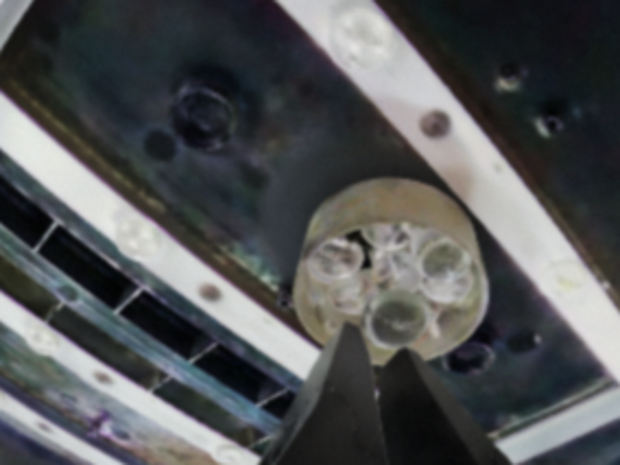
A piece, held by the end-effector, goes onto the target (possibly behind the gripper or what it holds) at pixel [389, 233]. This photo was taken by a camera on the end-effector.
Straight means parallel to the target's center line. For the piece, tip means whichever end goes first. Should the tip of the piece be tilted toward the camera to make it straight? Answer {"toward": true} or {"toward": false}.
{"toward": true}
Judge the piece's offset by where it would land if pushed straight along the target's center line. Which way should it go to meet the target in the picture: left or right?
Left
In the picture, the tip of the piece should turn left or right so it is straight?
right
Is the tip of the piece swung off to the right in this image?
No.
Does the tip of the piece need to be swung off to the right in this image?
Yes.
